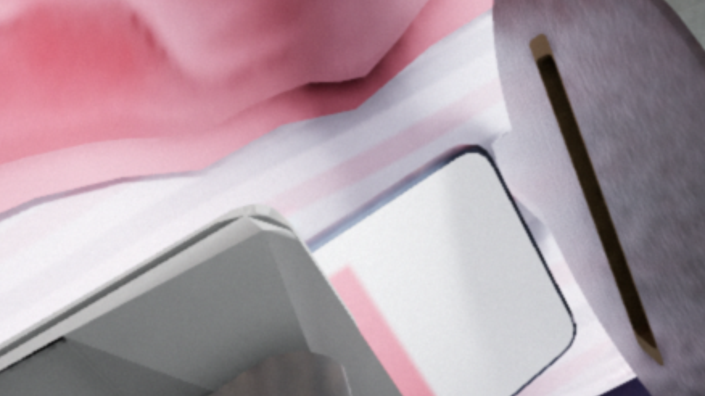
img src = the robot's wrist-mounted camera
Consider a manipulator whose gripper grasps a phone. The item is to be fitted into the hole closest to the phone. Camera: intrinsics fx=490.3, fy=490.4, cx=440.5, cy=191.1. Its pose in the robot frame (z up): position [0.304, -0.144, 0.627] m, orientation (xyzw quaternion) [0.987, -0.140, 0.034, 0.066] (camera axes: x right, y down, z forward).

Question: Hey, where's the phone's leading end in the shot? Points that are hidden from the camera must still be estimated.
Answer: (530,239)

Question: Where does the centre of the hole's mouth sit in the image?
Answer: (596,205)

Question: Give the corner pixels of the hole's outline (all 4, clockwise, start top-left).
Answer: (535,59), (550,51), (658,352), (634,332)

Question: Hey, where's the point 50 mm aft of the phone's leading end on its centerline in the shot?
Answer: (396,340)

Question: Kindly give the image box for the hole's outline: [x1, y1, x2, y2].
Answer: [535, 51, 658, 352]

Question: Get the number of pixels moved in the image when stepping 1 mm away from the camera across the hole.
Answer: 1.2

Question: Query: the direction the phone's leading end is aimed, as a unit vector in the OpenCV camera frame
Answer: [0.80, -0.54, 0.27]

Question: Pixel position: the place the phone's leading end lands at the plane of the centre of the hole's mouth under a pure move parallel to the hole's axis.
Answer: (573,221)

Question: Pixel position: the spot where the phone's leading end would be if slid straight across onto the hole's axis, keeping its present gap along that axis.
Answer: (544,227)

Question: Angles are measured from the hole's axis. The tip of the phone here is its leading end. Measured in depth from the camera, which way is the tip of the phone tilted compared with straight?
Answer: Away from the camera

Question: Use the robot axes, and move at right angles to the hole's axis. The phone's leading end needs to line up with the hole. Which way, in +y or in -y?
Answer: +y

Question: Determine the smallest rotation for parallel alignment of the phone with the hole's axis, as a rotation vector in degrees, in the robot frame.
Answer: [2, -15, -9]

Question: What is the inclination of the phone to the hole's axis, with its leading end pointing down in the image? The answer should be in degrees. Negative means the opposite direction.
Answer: -13

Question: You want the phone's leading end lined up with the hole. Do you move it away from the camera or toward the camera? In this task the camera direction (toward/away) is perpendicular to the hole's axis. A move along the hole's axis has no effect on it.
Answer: Toward

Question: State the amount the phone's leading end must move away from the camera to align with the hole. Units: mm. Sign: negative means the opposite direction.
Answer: -28

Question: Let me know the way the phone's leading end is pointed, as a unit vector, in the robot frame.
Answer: [0.93, 0.26, -0.26]

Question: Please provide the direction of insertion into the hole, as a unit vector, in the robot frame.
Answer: [0.99, 0.11, 0.00]

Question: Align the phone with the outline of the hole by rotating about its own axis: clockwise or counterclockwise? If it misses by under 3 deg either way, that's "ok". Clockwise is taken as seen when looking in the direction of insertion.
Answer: Counterclockwise

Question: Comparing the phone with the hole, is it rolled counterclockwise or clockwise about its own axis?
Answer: Clockwise
